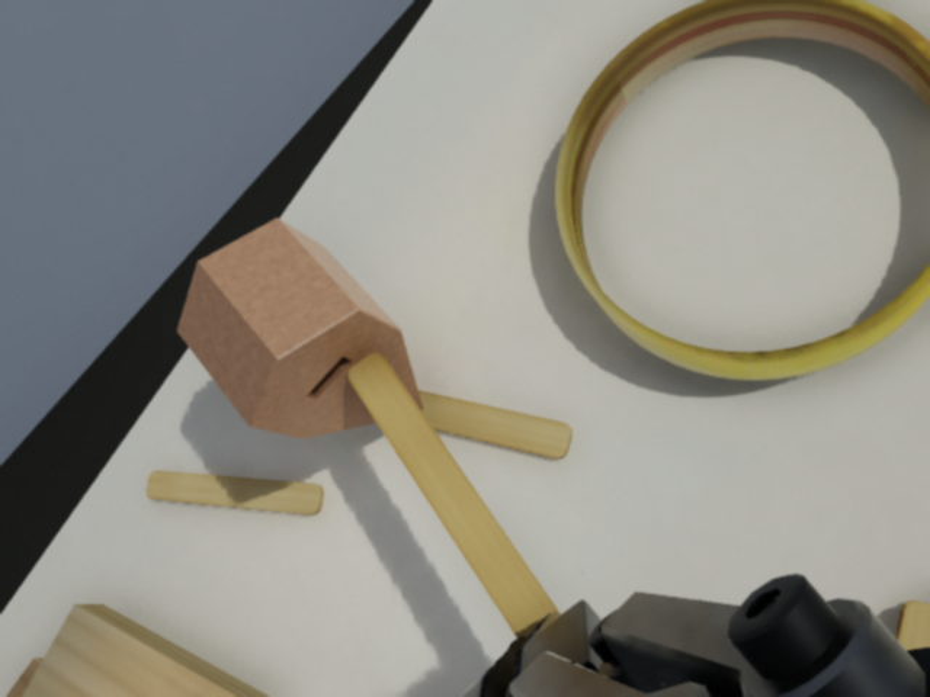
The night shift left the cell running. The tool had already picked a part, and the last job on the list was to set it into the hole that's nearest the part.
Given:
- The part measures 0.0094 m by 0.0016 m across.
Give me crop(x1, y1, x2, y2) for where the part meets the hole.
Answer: crop(280, 280, 520, 520)
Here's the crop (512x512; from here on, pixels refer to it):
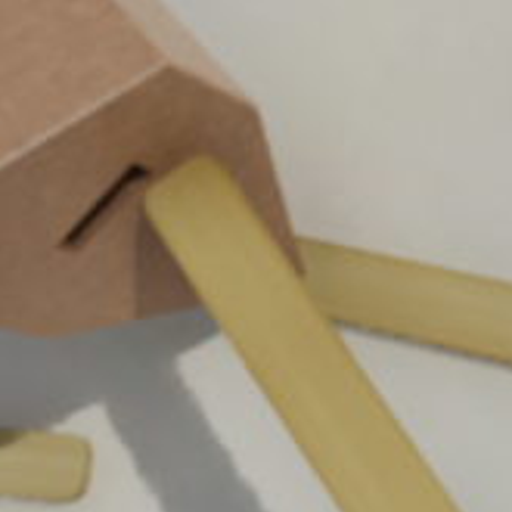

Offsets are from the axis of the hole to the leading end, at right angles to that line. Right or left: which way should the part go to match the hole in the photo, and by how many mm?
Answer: Left, 8.0 mm

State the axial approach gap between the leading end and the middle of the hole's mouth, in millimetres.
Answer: 0.8 mm

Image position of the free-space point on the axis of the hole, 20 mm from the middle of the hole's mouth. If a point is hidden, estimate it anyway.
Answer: [216, 343]

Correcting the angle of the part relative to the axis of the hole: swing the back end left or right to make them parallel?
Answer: Right

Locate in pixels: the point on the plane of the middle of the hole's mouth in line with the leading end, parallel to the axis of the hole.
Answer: [170, 169]

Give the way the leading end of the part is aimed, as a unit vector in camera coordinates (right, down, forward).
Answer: [-0.54, -0.72, 0.44]

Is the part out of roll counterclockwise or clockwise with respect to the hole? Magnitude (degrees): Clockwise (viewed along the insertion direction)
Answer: Clockwise, 13 deg

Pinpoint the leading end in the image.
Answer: [174, 174]

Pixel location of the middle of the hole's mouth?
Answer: [104, 209]

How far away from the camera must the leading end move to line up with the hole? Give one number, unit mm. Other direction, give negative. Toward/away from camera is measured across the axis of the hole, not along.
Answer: -2.5

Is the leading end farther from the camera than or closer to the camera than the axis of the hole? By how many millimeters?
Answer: Farther, 2.5 mm
